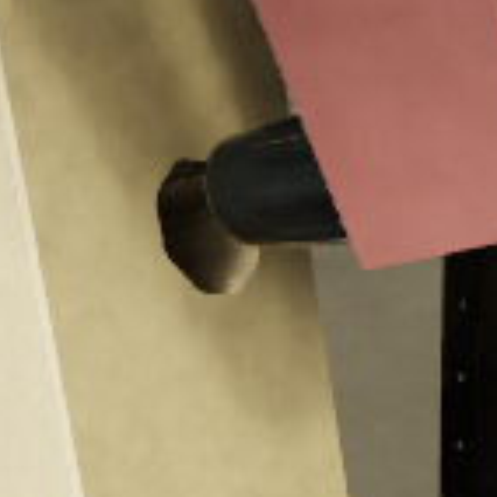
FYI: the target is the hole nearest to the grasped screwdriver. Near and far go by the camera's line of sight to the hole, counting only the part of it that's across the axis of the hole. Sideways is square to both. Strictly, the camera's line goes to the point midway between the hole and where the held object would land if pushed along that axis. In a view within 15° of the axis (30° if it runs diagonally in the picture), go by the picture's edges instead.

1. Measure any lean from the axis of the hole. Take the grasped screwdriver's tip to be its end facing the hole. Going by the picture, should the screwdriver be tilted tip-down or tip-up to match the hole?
tip-down
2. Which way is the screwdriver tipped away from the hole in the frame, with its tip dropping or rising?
rising
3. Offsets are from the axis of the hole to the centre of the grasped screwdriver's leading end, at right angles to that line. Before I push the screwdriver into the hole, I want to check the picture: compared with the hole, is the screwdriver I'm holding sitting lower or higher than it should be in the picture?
higher
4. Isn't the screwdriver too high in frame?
Yes
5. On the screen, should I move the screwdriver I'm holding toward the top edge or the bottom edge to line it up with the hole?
bottom
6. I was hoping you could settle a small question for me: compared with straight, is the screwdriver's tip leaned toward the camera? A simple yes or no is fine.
Yes
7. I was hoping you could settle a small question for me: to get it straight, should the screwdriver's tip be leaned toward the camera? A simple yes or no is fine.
No
